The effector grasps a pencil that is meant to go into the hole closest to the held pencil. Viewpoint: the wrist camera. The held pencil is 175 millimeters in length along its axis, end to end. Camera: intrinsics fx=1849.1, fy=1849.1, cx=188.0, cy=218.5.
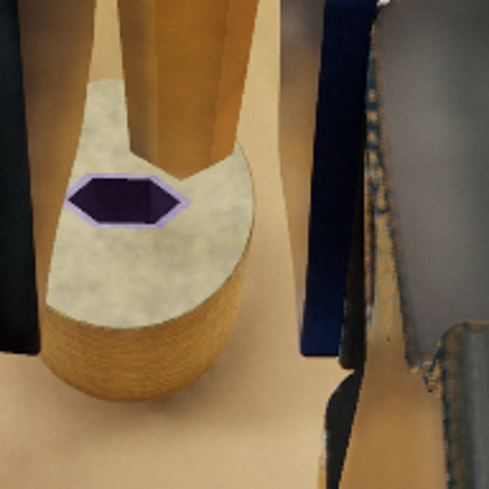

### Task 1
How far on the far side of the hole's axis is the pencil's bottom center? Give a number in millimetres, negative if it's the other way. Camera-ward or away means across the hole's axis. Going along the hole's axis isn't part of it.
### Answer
-0.5
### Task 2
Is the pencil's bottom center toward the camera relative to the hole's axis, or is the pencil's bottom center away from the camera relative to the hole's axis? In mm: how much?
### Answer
toward, 0.5 mm
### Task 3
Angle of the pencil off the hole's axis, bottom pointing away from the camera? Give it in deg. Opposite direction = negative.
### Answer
6
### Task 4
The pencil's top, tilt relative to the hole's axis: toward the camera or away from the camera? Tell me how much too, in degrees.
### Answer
toward, 6°
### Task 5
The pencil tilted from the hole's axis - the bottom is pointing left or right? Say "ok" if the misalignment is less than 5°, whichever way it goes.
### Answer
ok
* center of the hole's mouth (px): [124, 201]
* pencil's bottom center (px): [180, 179]
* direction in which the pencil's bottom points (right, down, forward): [-0.01, 0.18, 0.98]
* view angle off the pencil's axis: 12°
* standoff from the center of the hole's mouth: 11.1 mm
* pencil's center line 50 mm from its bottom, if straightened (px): [186, 32]
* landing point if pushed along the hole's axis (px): [179, 203]
